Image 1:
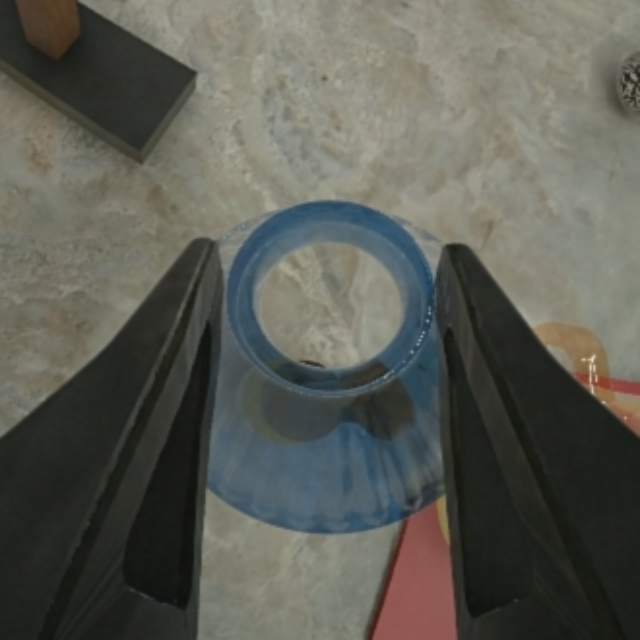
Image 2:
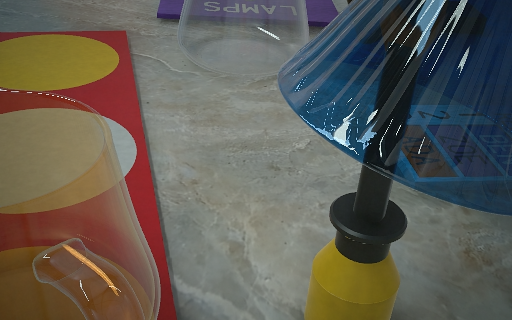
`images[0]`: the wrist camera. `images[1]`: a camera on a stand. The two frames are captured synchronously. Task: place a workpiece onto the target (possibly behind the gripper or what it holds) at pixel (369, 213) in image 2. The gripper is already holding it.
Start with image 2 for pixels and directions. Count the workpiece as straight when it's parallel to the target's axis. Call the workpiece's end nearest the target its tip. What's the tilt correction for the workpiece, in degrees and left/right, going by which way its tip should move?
12° right
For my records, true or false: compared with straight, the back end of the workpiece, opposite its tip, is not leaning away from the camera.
False
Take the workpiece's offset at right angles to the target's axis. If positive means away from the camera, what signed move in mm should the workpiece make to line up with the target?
+6 mm
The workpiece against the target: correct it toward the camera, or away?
away
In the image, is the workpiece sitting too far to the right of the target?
Yes
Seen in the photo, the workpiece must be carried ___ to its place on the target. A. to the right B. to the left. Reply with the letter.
B
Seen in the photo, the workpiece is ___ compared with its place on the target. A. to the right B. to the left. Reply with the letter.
A
